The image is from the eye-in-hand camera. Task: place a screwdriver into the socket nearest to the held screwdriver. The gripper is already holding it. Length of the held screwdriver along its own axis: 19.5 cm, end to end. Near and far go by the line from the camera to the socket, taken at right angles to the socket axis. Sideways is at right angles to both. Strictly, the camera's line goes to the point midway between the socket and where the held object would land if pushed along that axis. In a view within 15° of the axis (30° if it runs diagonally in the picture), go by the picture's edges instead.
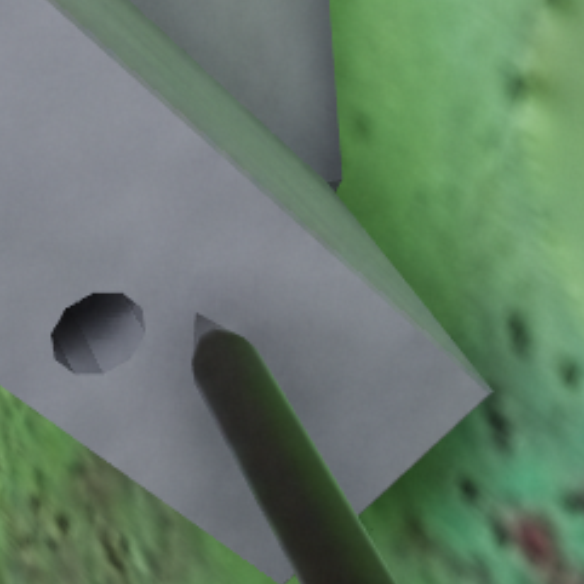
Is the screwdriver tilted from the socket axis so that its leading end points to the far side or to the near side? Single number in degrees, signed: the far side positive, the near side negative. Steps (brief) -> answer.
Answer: Leading end at (195, 312)
30 mm back along its center line: (297, 494)
If it were straight, that would be at (323, 519)
The difference has a component of 32.8 px to the near side
At about 9.56 px/mm, that's 32.8 / 9.56 = 3.4 mm
Its rear end leans asin(3.4 / 30) = 7° that way, so its leading end points to the far side
=> 7

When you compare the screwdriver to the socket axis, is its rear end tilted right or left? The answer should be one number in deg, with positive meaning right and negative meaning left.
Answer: -2
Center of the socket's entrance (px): (98, 333)
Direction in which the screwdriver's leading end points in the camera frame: [-0.24, -0.44, 0.87]
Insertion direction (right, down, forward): [-0.31, -0.51, 0.80]
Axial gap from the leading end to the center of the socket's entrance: 4.7 mm
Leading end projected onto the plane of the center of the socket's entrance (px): (178, 285)
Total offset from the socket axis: 8.4 mm
